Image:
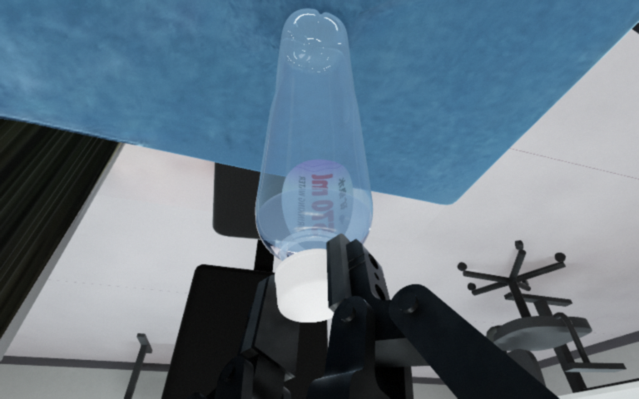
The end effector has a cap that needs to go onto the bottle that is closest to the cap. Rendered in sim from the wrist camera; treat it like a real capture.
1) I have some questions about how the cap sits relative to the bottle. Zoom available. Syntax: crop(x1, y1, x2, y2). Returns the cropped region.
crop(250, 200, 400, 350)
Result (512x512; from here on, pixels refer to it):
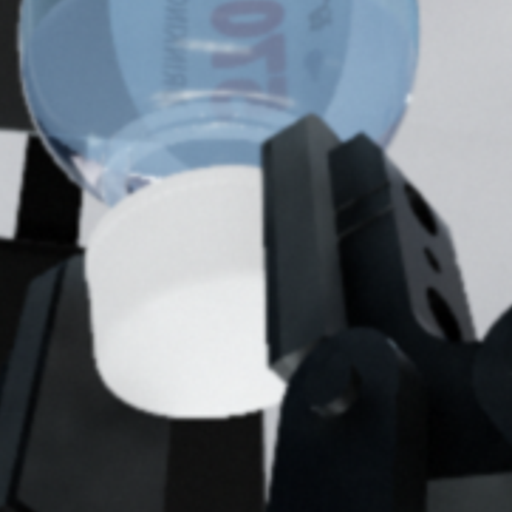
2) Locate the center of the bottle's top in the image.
(217, 190)
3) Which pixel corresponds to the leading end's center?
(211, 248)
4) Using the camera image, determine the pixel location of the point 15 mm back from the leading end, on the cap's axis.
(228, 353)
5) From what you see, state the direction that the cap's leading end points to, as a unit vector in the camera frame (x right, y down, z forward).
[-0.16, -0.65, 0.75]
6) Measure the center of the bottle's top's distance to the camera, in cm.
14.8 cm
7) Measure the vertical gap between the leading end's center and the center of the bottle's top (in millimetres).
9.3 mm
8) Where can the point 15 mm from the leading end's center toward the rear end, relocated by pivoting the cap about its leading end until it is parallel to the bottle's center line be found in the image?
(210, 365)
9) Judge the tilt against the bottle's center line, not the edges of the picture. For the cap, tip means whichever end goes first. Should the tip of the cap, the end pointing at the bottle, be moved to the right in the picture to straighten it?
Yes
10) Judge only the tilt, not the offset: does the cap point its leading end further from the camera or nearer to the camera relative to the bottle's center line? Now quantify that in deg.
further, 10 deg
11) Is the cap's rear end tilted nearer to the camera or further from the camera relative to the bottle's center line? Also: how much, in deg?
nearer, 10 deg
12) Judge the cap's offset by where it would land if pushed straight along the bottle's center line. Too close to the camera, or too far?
Too close.
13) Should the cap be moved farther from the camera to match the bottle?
Yes
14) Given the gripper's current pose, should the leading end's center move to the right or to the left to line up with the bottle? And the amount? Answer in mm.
right, 0.8 mm
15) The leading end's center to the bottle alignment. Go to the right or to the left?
right
